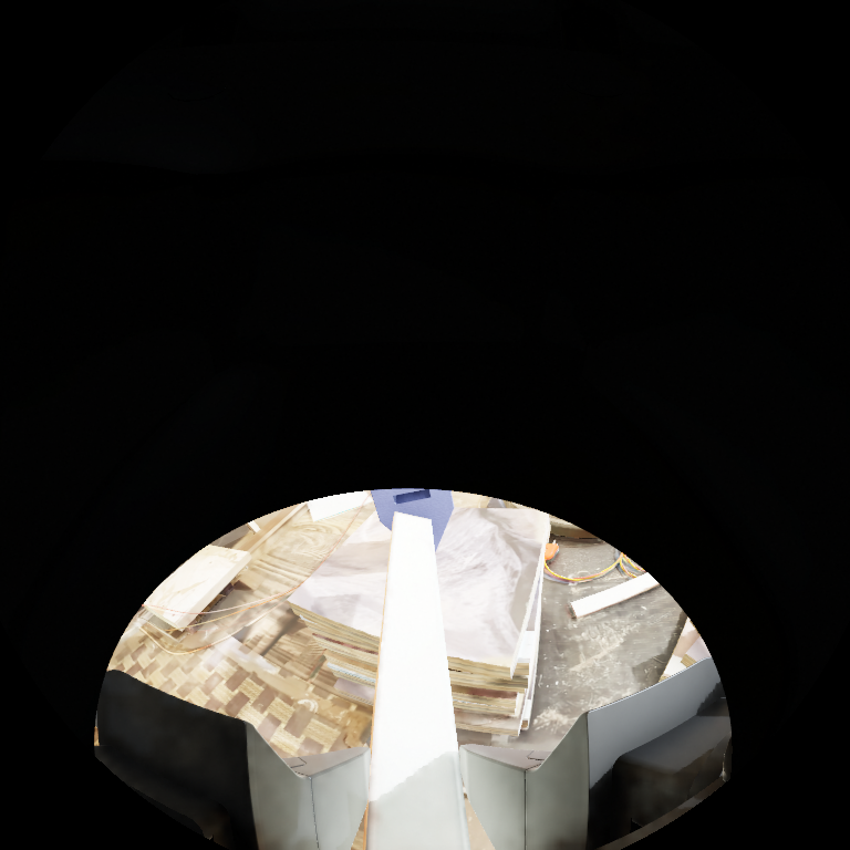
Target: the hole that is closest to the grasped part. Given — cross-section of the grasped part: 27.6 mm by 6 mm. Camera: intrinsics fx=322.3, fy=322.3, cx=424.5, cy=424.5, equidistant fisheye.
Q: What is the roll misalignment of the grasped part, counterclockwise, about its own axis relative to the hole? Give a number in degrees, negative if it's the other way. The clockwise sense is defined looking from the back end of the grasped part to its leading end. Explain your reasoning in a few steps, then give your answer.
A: Across its leading end, its midline runs from (393, 514) to (430, 522)
Matched to the hole, that would run from (394, 522) to (430, 515)
So it's rolled about 27° clockwise
So: -27
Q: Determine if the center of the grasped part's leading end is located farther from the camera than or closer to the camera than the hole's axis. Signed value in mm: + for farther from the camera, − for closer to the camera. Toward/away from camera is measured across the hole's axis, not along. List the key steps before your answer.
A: Leading end at (412, 518), hole at (411, 496)
Gap along the axis ≈ 27.4 mm
Pushed straight in, it lands at (411, 501)
Its miss has a component of 4.4 px farther from the camera
Scale that way ≈ 1.07 px/mm
Offset = 4.4 / 1.07 = 4.1 mm
So: 4.1
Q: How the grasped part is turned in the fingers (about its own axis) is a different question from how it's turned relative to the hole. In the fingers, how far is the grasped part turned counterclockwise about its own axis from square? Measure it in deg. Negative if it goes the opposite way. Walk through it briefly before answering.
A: Across its leading end, its midline runs from (393, 514) to (430, 522)
Square in the fingers, that would run from (393, 518) to (430, 518)
So it's rolled about 14° clockwise
So: -14
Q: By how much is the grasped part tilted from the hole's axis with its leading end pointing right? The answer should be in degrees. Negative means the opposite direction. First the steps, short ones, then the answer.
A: Leading end at (412, 518)
50 mm back along its center line: (412, 557)
If it were straight, that would be at (412, 561)
The difference has a component of 0.4 px left
At about 1.65 px/mm, that's 0.4 / 1.65 = 0.2 mm
Its back end leans asin(0.2 / 50) = 0° that way
So: 0
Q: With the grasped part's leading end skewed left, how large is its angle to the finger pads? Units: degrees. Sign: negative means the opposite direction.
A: -1
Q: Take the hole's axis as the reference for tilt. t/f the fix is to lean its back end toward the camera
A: false
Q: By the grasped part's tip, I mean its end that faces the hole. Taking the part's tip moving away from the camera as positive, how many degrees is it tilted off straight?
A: 4°
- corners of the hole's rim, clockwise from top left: (392, 495), (429, 488), (431, 497), (395, 504)
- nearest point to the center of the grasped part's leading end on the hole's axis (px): (412, 514)
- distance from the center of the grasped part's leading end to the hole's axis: 4.1 mm
